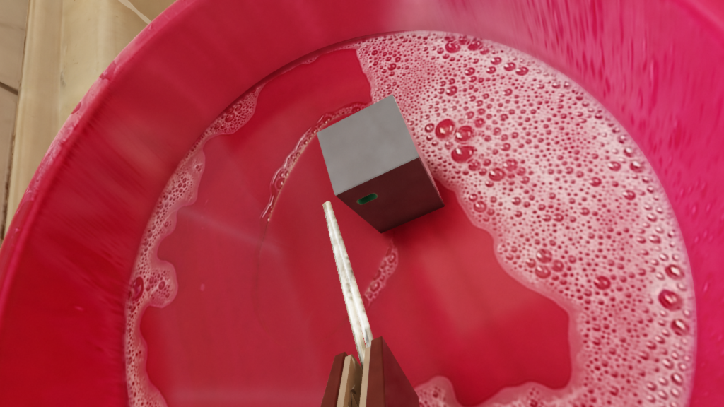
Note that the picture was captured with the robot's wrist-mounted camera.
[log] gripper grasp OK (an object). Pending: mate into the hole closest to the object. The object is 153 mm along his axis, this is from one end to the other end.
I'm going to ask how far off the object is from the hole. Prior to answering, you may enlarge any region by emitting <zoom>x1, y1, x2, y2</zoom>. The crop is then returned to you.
<zoom>240, 110, 450, 320</zoom>
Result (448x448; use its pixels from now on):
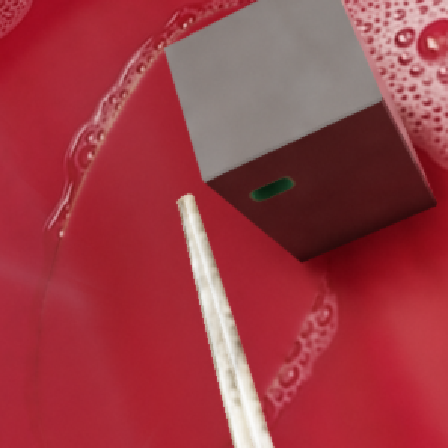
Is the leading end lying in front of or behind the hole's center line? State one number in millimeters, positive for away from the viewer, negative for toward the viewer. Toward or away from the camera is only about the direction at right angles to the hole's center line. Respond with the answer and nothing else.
-12.9
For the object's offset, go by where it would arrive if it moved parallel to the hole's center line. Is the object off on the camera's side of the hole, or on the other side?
the camera's side
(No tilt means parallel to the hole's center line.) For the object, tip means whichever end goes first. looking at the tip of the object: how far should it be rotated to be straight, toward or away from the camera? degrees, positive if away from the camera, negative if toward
-8°
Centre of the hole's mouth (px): (272, 189)
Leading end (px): (184, 197)
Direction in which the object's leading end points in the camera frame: [-0.27, -0.78, 0.56]
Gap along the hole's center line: 2.8 mm
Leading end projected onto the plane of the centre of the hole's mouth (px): (181, 184)
